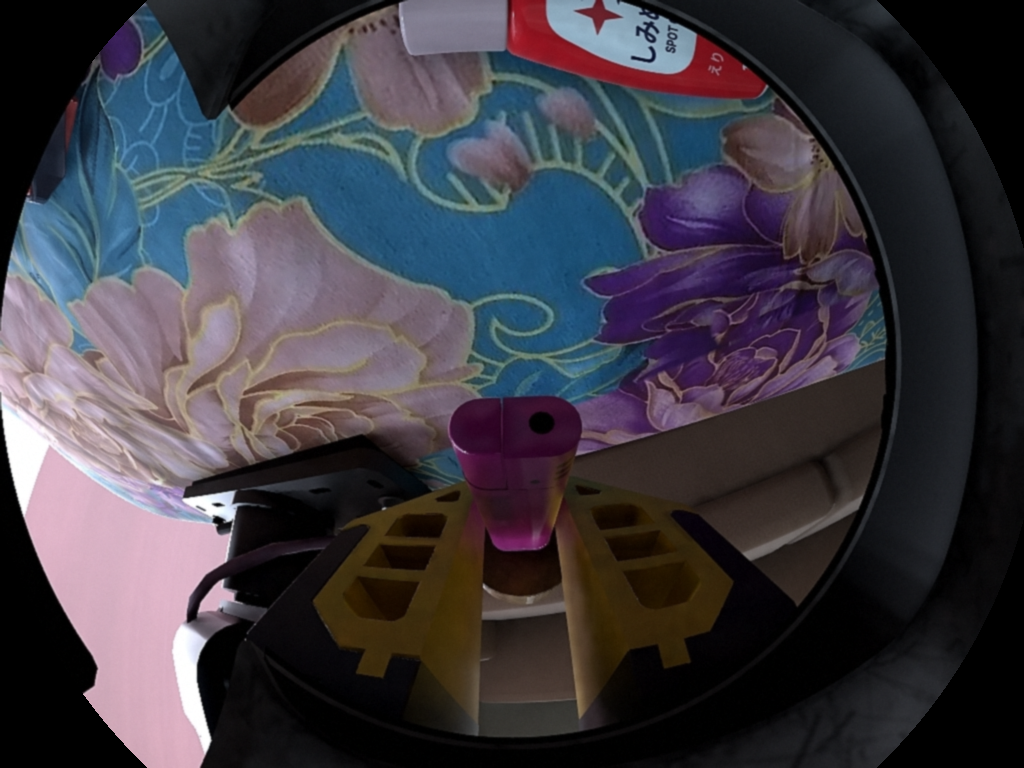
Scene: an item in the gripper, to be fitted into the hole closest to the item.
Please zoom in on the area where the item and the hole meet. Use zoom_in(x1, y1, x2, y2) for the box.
zoom_in(420, 430, 600, 610)
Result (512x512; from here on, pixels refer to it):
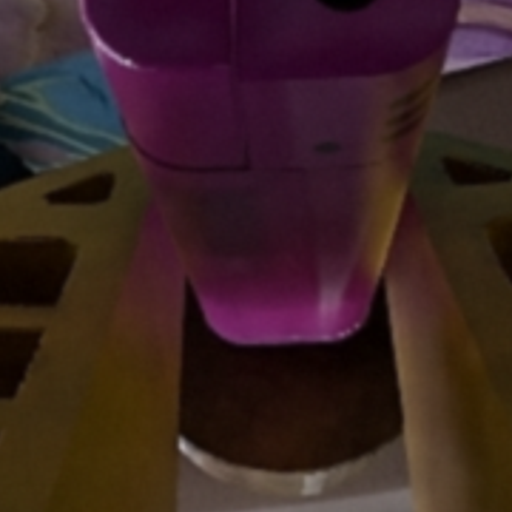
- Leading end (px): (286, 303)
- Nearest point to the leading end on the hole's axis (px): (287, 300)
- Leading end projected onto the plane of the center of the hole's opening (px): (287, 309)
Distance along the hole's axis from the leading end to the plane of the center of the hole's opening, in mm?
Unclear when looking along the axis: about 0 to 6 mm. A side view would settle it.
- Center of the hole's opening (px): (287, 306)
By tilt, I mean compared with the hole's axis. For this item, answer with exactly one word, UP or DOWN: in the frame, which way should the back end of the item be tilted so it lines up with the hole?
UP
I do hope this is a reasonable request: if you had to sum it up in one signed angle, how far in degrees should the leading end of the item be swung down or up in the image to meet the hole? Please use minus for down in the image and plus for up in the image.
-3°
